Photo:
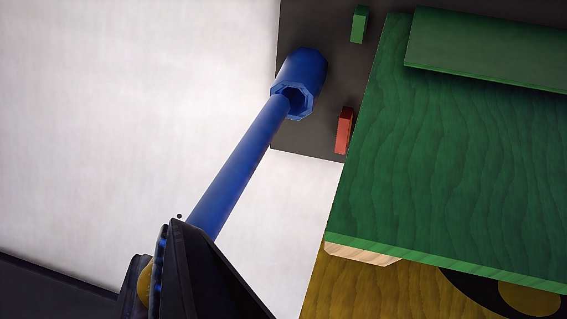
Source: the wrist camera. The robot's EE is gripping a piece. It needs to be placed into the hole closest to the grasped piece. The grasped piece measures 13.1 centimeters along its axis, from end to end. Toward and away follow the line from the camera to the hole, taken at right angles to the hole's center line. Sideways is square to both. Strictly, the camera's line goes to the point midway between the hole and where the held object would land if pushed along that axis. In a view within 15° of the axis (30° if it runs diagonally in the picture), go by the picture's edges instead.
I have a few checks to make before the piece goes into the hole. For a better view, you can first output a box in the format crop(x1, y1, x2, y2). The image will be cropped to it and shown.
crop(220, 40, 350, 170)
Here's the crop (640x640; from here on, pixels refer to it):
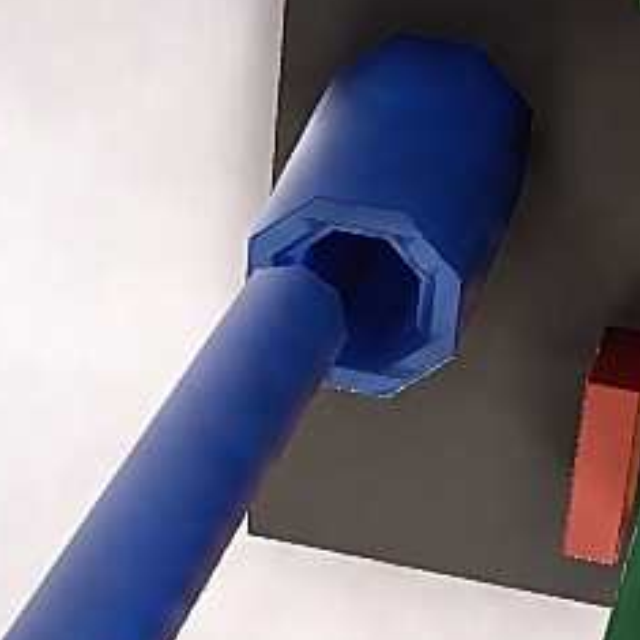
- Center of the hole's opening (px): (351, 298)
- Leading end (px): (296, 308)
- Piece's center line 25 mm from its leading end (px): (225, 422)
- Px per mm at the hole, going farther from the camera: 10.3
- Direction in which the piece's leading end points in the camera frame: [0.20, -0.41, 0.89]
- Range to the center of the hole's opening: 27.2 cm
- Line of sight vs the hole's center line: 33°
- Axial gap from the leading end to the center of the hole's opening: 8 mm
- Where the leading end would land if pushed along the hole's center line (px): (320, 260)
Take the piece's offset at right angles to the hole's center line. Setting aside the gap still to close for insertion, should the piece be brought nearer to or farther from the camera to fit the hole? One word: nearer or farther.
farther
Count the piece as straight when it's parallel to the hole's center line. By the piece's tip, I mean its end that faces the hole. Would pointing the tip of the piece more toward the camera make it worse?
No
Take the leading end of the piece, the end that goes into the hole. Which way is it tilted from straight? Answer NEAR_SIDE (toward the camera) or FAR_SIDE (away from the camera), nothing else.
FAR_SIDE
